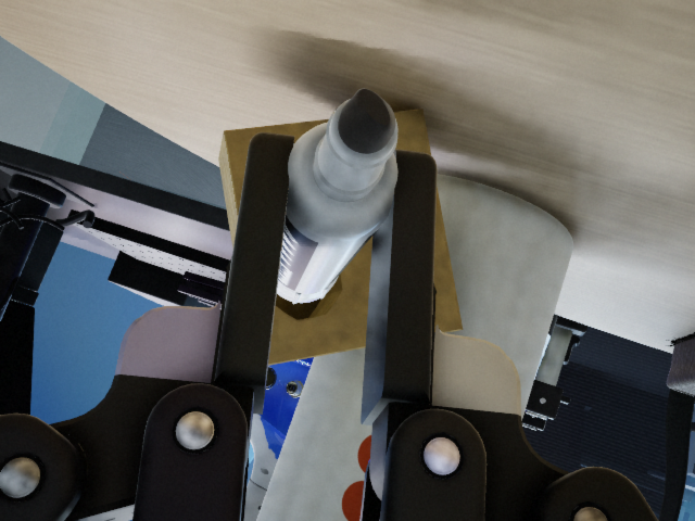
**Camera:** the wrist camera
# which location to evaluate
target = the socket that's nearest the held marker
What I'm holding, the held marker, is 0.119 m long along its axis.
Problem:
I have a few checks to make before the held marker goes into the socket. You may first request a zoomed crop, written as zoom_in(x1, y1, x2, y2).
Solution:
zoom_in(180, 160, 430, 410)
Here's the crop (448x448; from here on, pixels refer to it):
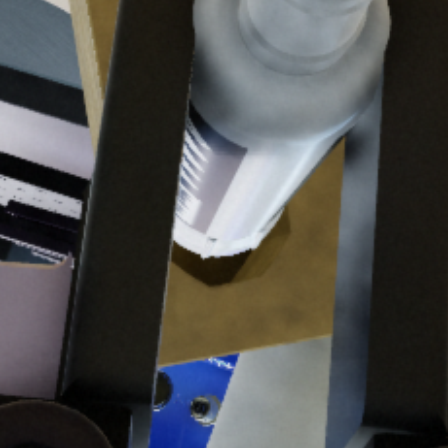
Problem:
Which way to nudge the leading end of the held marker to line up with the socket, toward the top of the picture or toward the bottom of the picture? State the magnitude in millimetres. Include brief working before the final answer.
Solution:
Leading end at (217,192), socket at (223,218)
Gap along the axis ≈ 35.7 mm
Pushed straight in, it lands at (185,211)
Its miss has a component of 5.8 px toward the top of the picture
Scale that way ≈ 5.8 px/mm
Offset = 5.8 / 5.8 = 1.0 mm
Final answer: Down, 1.0 mm
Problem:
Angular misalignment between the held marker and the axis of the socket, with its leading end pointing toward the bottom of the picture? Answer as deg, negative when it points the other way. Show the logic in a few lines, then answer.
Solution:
Leading end at (217,192)
50 mm back along its center line: (248,125)
If it were straight, that would be at (286,148)
The difference has a component of 22.0 px toward the top of the picture
At about 9.07 px/mm, that's 22.0 / 9.07 = 2.4 mm
Its tail end leans asin(2.4 / 50) = 3° that way, so its leading end points toward the bottom of the picture
Final answer: 3
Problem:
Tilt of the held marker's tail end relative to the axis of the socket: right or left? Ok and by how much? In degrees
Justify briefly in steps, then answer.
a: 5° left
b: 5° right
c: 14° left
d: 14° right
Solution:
Leading end at (217,192)
50 mm back along its center line: (248,125)
If it were straight, that would be at (286,148)
The difference has a component of 37.3 px left
At about 9.03 px/mm, that's 37.3 / 9.03 = 4.1 mm
Its tail end leans asin(4.1 / 50) = 5° that way, so its leading end points right
Final answer: a
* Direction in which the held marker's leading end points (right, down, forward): [-0.13, 0.15, 0.98]
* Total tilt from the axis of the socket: 5°
